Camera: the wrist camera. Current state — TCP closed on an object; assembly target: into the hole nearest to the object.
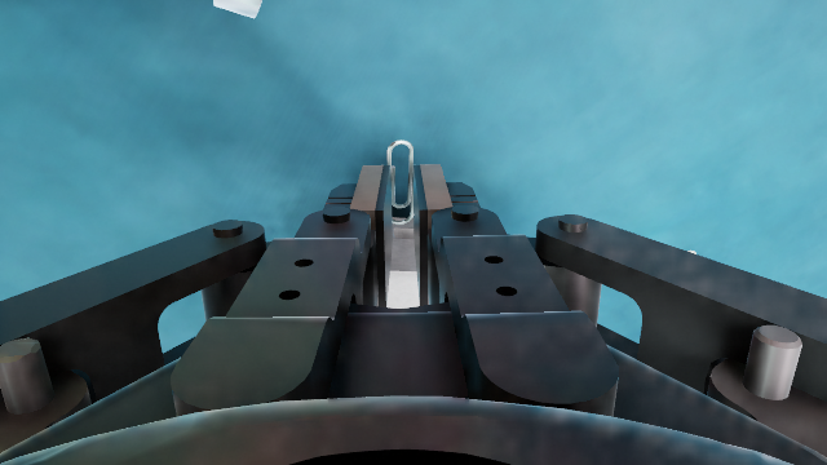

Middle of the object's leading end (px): [400, 224]
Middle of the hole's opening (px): [410, 233]
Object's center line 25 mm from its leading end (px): [402, 150]
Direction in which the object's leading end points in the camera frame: [-0.04, 0.71, 0.71]
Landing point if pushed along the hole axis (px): [397, 230]

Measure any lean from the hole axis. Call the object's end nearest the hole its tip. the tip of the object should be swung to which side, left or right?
left

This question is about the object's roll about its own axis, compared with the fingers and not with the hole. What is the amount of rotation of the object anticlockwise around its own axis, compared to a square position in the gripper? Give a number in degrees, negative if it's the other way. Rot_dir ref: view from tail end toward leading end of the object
7.9

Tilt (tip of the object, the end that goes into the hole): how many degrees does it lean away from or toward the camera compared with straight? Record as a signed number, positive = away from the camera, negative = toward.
-4.0°

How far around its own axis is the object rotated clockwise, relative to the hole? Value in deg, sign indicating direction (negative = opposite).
-0.4
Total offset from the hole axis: 4 mm
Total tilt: 13.8°
